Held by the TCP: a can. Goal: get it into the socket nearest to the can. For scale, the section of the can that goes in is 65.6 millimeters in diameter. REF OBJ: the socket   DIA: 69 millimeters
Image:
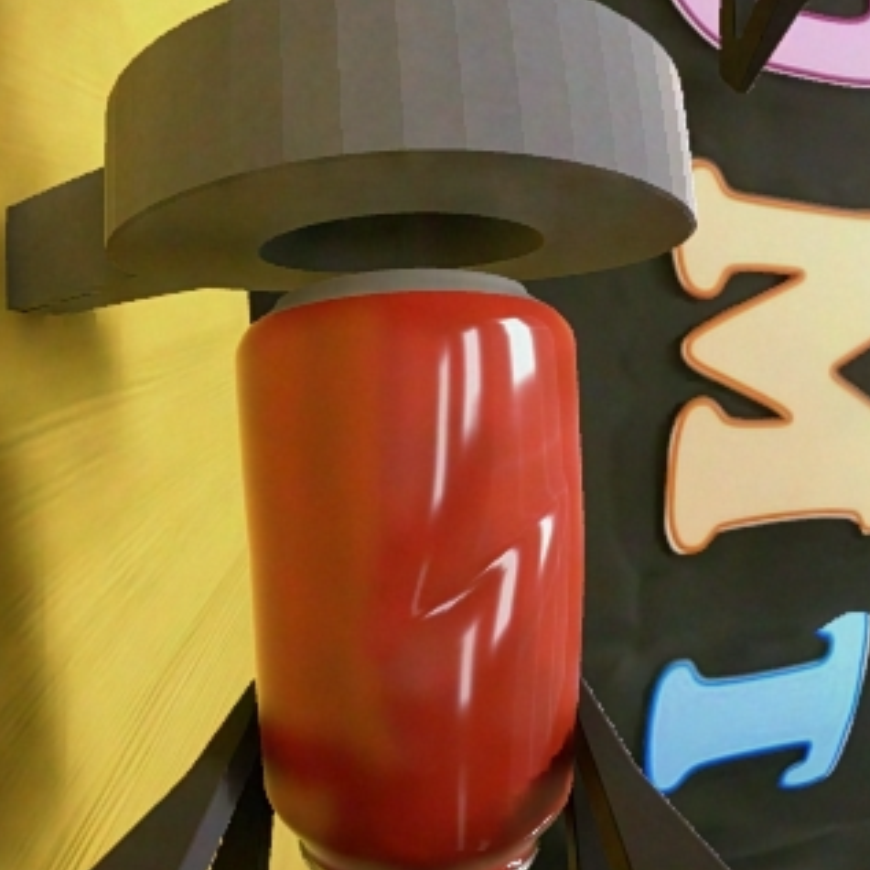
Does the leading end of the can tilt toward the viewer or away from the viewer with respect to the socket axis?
away
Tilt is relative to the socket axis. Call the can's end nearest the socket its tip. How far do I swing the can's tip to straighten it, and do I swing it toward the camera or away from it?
4.1°, toward the camera
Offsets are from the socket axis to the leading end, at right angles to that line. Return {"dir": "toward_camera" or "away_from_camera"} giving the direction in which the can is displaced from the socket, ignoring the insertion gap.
{"dir": "toward_camera"}
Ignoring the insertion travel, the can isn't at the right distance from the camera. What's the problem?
It's too close to the camera.
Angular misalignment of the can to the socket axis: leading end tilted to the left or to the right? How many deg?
0.4° right
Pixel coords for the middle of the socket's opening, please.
(401, 248)
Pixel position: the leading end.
(402, 296)
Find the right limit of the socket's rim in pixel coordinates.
(542, 245)
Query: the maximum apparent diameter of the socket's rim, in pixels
287
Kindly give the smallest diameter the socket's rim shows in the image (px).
59
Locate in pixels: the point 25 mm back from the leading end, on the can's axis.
(407, 422)
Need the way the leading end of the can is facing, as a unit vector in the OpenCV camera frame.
[-0.04, -0.99, -0.14]
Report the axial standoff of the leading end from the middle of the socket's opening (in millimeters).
16.7
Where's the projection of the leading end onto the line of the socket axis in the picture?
(405, 314)
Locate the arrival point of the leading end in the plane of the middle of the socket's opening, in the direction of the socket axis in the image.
(397, 215)
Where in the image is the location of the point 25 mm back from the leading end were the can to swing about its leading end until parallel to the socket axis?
(408, 422)
